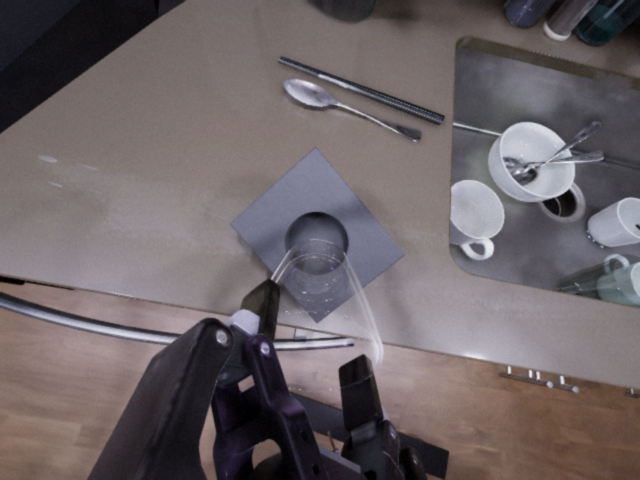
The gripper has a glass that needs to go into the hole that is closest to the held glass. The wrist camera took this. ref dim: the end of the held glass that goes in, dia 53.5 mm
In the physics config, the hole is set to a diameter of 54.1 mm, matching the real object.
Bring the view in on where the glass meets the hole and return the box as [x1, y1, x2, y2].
[210, 180, 420, 390]
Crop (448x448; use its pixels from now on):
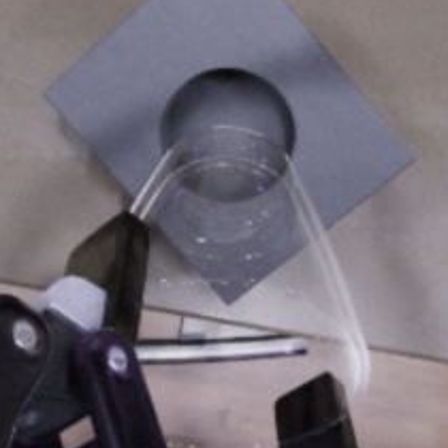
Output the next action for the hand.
Tilt the glass's back end 3 degrees left and 27 degrees up in the image, pivoting on its leading end. Shift the glass 2.0 mm left and 9.4 mm up in the image. Then guide it straight in.
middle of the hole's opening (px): (227, 136)
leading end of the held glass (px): (226, 177)
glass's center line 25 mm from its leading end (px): (224, 228)
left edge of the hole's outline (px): (159, 135)
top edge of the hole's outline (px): (227, 67)
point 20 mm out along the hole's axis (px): (222, 145)
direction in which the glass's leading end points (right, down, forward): [0.01, -0.59, 0.81]
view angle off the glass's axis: 41 degrees
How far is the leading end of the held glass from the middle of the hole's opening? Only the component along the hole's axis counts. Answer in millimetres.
Can't tell exactly from nearly end-on: about 8 to 33 mm. A look from the side would help.
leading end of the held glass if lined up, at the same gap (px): (220, 150)
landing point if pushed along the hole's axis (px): (232, 160)
